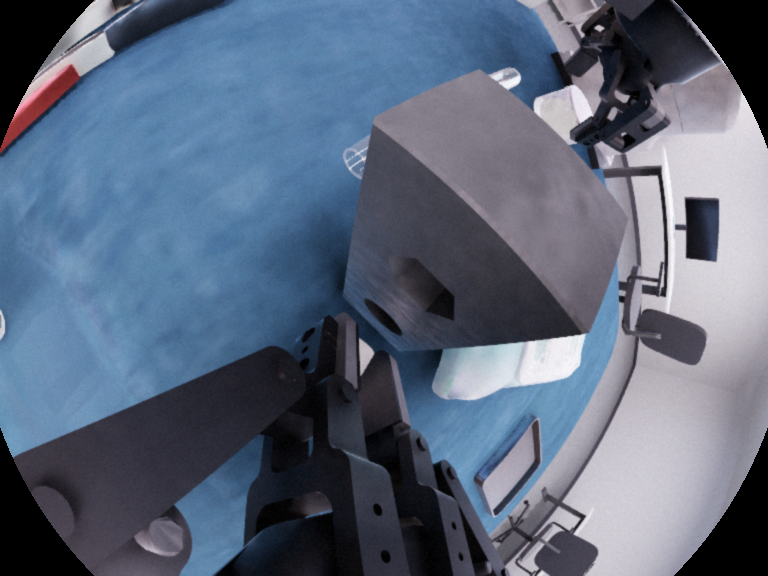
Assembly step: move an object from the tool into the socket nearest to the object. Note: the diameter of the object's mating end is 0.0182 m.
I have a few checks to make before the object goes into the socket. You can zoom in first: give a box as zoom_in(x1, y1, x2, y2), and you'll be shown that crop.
zoom_in(340, 270, 450, 380)
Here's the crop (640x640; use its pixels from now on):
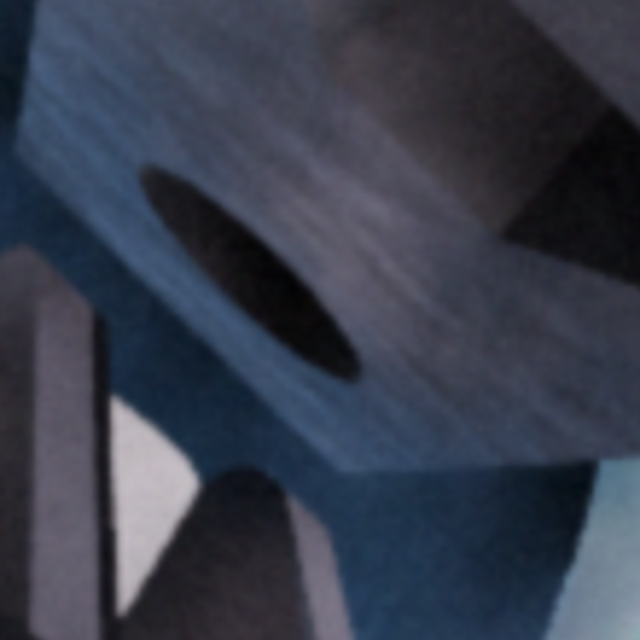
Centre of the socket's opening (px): (248, 276)
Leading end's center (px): (109, 419)
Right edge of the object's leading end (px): (201, 487)
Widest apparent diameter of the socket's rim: 308 px
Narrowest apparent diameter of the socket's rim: 65 px
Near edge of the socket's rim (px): (272, 250)
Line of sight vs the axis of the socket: 78 degrees
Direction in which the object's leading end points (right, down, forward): [0.56, -0.73, 0.39]
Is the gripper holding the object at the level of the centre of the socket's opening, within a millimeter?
No
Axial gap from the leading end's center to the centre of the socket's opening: 13 mm
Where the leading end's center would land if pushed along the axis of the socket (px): (240, 285)
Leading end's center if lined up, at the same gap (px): (112, 415)
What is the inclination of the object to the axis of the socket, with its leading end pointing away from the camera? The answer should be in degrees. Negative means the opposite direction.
+6
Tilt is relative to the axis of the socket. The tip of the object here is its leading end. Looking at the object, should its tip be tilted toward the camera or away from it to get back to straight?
toward
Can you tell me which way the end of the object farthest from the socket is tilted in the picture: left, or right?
Right
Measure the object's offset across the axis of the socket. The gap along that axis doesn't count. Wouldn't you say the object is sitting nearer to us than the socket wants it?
No
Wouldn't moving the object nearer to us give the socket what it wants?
Yes
